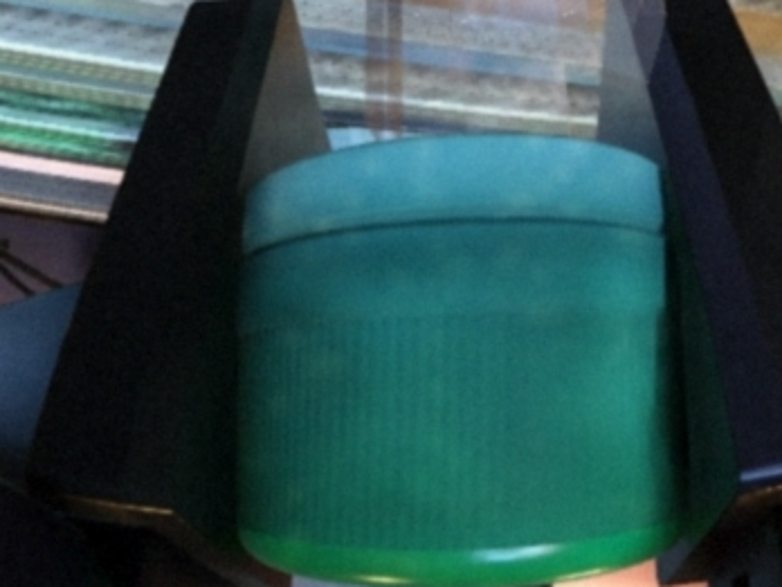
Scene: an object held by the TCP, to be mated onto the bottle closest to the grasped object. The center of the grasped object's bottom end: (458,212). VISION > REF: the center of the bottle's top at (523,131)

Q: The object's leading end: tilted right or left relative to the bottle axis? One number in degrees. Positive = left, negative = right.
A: 0
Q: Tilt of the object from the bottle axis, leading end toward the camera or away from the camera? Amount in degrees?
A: away, 3°
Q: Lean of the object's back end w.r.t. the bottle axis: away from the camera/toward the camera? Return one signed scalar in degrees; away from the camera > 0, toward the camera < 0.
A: -3
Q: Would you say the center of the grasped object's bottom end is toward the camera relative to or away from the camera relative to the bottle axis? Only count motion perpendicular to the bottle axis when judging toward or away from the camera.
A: toward
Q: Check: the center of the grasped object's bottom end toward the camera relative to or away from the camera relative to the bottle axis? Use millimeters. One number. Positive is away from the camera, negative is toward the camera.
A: -1.7
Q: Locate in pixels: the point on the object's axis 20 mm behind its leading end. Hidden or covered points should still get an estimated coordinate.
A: (464,548)
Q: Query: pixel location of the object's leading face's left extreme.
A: (252,218)
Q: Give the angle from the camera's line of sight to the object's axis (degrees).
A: 73°
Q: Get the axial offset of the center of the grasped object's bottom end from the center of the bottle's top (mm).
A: 5.5 mm
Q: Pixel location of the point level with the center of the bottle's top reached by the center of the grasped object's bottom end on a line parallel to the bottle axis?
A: (455,126)
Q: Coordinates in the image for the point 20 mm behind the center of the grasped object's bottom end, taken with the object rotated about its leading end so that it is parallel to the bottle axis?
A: (463,545)
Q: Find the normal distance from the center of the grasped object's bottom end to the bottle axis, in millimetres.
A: 4.6 mm
